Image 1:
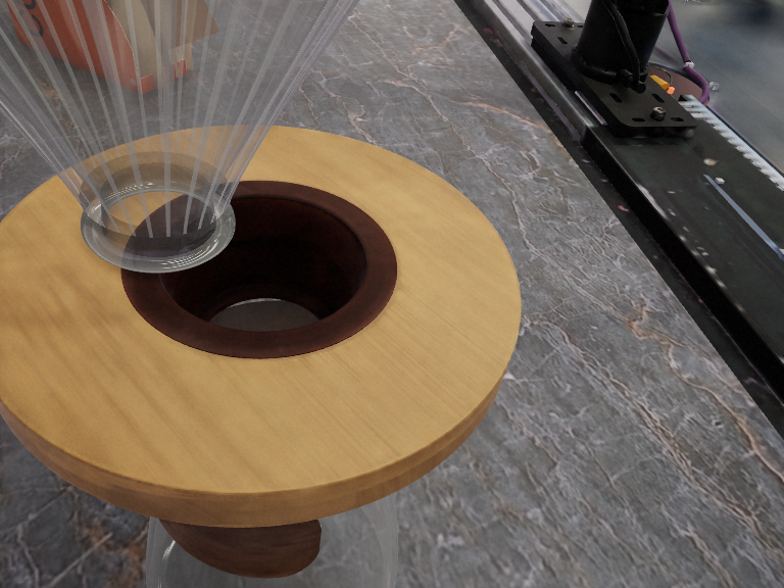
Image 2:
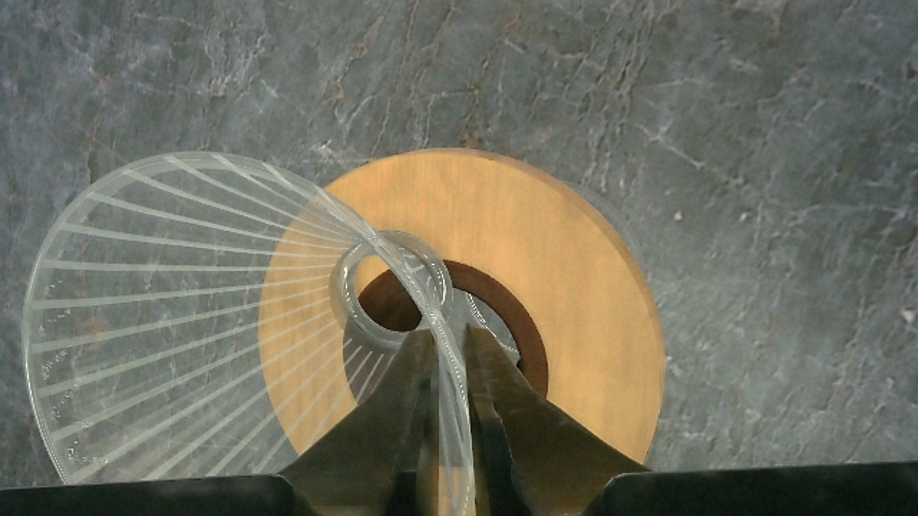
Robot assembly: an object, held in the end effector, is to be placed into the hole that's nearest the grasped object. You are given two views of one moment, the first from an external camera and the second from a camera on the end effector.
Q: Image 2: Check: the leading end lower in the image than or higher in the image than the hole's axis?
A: Higher

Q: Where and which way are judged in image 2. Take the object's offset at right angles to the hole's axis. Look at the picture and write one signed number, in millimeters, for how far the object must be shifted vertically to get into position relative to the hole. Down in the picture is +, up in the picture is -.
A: +22 mm

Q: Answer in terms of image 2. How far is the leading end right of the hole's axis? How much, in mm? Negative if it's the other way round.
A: -12

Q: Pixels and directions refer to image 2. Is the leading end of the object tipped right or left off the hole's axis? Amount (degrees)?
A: Left, 1°

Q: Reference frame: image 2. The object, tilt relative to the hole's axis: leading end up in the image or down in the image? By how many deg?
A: Up, 2°

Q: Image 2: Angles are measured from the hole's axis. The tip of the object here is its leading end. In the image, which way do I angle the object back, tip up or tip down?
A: Tip down

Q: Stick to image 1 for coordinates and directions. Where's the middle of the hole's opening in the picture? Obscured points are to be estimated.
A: (264, 256)

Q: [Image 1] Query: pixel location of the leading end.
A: (160, 226)

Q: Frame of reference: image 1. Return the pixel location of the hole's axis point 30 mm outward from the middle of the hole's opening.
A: (263, 141)

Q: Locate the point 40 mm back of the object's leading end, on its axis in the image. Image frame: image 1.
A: (145, 62)

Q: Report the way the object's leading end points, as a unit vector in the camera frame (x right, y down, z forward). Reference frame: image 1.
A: [-0.16, 0.71, 0.68]

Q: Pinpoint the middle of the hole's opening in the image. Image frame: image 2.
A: (440, 366)

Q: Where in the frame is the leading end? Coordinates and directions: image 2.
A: (396, 287)

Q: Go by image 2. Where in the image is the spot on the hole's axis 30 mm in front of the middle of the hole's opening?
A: (396, 408)

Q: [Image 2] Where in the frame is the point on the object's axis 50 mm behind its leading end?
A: (306, 355)

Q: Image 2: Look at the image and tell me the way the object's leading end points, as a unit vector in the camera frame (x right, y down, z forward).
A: [0.32, -0.26, 0.91]

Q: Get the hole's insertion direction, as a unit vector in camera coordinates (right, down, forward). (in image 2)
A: [0.34, -0.22, 0.92]

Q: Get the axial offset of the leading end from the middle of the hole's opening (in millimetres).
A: 1 mm

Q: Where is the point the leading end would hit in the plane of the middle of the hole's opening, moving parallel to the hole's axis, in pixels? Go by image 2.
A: (398, 286)

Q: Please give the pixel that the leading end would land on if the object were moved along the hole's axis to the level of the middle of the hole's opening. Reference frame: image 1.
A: (161, 230)
